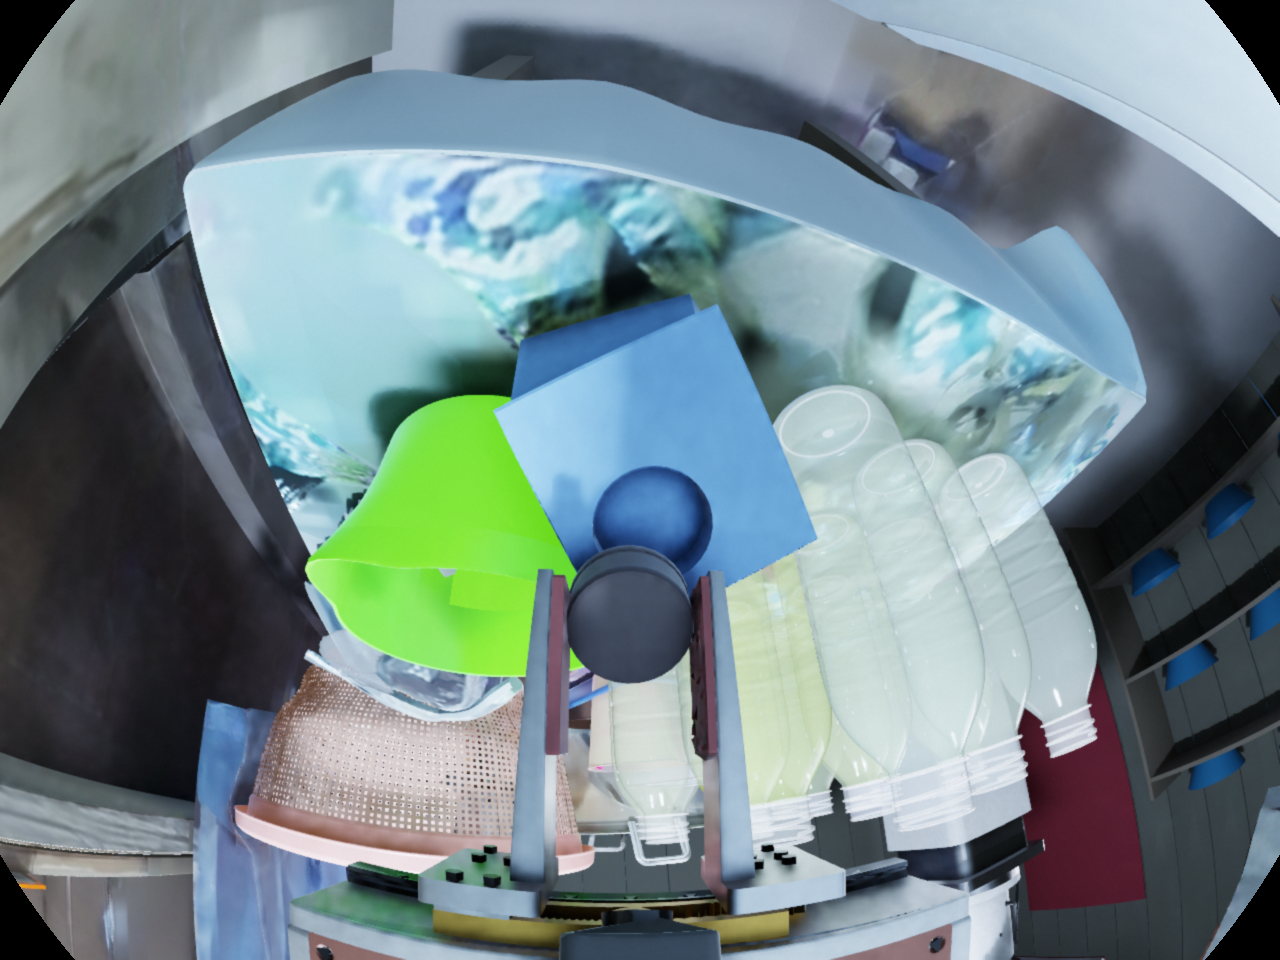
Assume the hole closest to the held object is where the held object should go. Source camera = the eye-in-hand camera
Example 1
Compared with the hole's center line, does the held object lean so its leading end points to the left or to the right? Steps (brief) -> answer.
Leading end at [628, 601]
20 mm back along its center line: [630, 631]
If it were straight, that would be at [634, 630]
The difference has a component of 4.4 px to the left
At about 4.07 px/mm, that's 4.4 / 4.07 = 1.1 mm
Its rear end leans asin(1.1 / 20) = 3° that way, so its leading end points to the right
Answer: Right
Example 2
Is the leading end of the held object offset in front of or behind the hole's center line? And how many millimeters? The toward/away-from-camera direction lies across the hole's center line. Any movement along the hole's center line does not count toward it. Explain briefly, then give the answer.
Leading end at [628, 601], hole at [653, 526]
Gap along the axis ≈ 4.7 mm
Pushed straight in, it lands at [627, 595]
Its miss has a component of 57.6 px away from the viewer
Scale that way ≈ 3.32 px/mm
Offset = 57.6 / 3.32 = 17.3 mm
Answer: Behind, 17.3 mm
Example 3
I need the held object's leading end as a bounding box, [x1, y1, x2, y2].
[569, 544, 687, 653]
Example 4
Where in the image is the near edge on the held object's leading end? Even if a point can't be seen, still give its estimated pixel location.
[610, 546]
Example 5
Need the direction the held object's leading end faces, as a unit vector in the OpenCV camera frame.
[-0.04, -0.14, 0.99]
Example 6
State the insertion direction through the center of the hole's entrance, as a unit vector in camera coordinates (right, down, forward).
[-0.09, -0.14, 0.99]
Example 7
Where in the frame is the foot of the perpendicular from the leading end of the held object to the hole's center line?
[655, 530]
